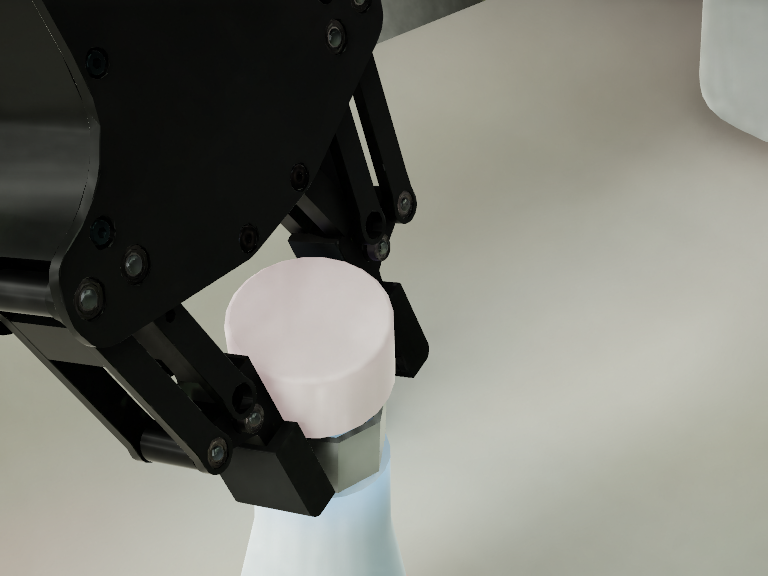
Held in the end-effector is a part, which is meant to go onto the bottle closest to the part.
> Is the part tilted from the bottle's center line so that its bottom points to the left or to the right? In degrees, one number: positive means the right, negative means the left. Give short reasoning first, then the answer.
Bottom at (314, 372)
10 mm back along its center line: (311, 337)
If it were straight, that would be at (313, 330)
The difference has a component of 2.8 px to the left
At about 5.59 px/mm, that's 2.8 / 5.59 = 0.5 mm
Its back end leans asin(0.5 / 10) = 3° that way, so its bottom points to the right
Answer: +3

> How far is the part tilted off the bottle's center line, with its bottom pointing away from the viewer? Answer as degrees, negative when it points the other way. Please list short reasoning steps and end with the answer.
Bottom at (314, 372)
10 mm back along its center line: (311, 337)
If it were straight, that would be at (313, 330)
The difference has a component of 6.0 px toward the viewer
At about 3.6 px/mm, that's 6.0 / 3.6 = 1.7 mm
Its back end leans asin(1.7 / 10) = 10° that way, so its bottom points away from the viewer
Answer: +10
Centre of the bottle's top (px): (322, 397)
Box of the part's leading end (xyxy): [232, 311, 395, 438]
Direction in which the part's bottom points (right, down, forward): [0.02, 0.67, 0.75]
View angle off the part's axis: 39°
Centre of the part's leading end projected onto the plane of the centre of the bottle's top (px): (314, 395)
